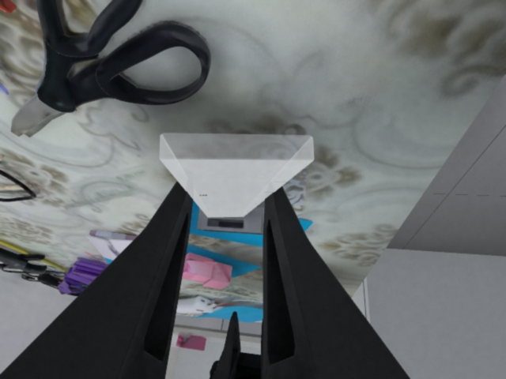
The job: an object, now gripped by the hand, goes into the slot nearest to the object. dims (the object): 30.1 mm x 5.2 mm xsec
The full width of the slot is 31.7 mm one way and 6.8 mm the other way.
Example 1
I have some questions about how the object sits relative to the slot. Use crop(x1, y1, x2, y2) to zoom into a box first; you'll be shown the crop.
crop(120, 110, 310, 300)
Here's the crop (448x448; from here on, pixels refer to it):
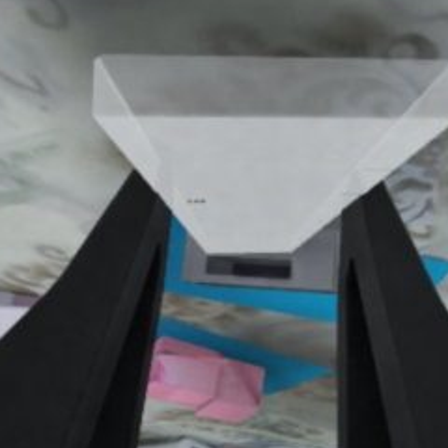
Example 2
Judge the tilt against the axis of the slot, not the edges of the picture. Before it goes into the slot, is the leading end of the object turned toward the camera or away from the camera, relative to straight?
away
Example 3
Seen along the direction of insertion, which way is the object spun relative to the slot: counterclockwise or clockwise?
It's spun counterclockwise.
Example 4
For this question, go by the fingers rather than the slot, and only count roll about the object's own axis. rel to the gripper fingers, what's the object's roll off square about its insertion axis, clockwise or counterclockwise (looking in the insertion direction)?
counterclockwise
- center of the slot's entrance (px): (248, 267)
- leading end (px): (249, 245)
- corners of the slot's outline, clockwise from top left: (206, 255), (292, 260), (290, 279), (205, 274)
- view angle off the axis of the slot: 16 degrees
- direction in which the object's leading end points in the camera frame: [-0.10, 0.15, 0.98]
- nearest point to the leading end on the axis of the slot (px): (244, 266)
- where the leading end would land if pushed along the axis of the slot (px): (253, 247)
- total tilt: 16 degrees
